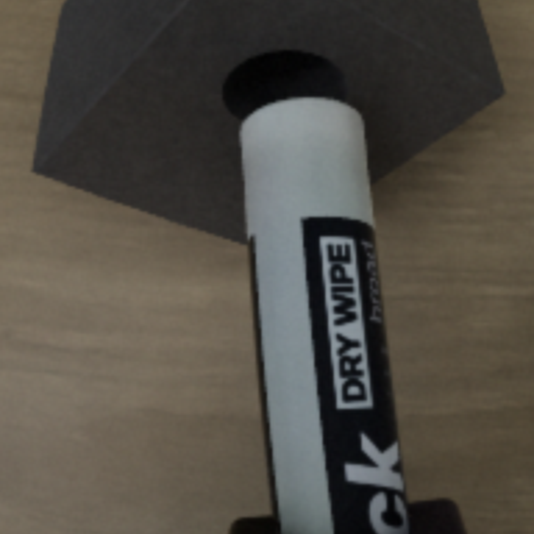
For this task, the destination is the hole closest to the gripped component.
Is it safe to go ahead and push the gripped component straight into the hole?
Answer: No. Tilt the gripped component's rear end 9 deg nearer to the camera, pivoting on its leading end. Move the gripped component 2.2 mm to the left. Then slide it straight in.
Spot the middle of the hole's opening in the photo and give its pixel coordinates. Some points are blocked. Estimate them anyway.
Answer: (284, 92)
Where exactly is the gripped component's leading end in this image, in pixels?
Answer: (301, 126)
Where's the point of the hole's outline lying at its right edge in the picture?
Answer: (347, 88)
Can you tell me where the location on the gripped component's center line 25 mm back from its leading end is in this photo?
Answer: (316, 288)
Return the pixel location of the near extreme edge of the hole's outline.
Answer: (281, 50)
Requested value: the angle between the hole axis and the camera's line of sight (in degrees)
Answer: 51
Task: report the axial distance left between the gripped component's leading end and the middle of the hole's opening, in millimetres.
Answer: 6.9
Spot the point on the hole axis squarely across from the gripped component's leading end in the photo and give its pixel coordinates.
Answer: (287, 128)
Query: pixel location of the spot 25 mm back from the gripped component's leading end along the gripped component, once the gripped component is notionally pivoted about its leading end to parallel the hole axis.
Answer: (315, 278)
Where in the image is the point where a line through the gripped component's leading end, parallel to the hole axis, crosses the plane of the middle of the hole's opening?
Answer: (298, 90)
